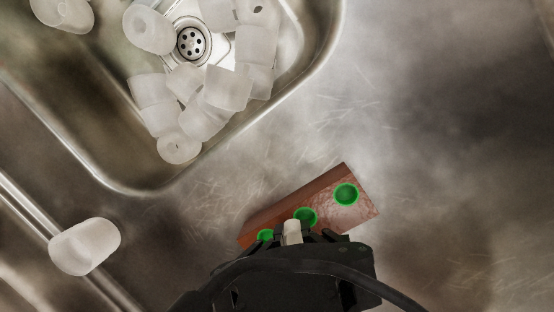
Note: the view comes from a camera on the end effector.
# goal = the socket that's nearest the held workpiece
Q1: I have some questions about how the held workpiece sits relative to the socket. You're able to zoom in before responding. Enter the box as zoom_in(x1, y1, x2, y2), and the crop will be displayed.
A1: zoom_in(250, 180, 350, 280)
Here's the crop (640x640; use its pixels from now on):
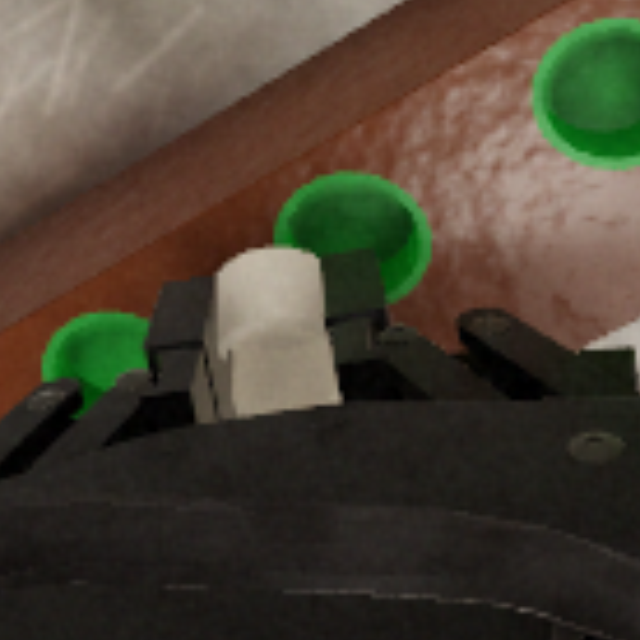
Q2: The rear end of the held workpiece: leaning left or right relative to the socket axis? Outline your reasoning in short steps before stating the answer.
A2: Leading end at (275, 296)
10 mm back along its center line: (279, 350)
If it were straight, that would be at (273, 340)
The difference has a component of 6.7 px right
At about 7.71 px/mm, that's 6.7 / 7.71 = 0.9 mm
Its rear end leans asin(0.9 / 10) = 5° that way, so its leading end points left
=> right
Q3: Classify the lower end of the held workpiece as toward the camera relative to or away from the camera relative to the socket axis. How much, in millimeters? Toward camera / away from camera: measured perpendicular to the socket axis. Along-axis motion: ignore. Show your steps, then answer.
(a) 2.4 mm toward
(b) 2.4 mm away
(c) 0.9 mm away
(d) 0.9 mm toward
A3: Leading end at (275, 296), socket at (352, 242)
Gap along the axis ≈ 10.4 mm
Pushed straight in, it lands at (277, 255)
Its miss has a component of 14.9 px away from the camera
Scale that way ≈ 6.14 px/mm
Offset = 14.9 / 6.14 = 2.4 mm
=> b
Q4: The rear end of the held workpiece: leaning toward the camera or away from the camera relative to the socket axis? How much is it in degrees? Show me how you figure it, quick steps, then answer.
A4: If it were straight, the held workpiece would be seen about 33° from end-on
It's seen about 42° from end-on
Its rear end leans 42 - 33 = 9° away from the camera, so its leading end points toward the camera
=> away, 9°
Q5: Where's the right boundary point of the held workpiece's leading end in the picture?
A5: (344, 294)
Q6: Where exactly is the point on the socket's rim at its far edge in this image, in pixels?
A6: (351, 302)
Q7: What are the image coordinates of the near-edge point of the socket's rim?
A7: (352, 182)
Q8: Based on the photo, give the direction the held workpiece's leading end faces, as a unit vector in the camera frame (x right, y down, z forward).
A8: [0.02, -0.39, 0.92]
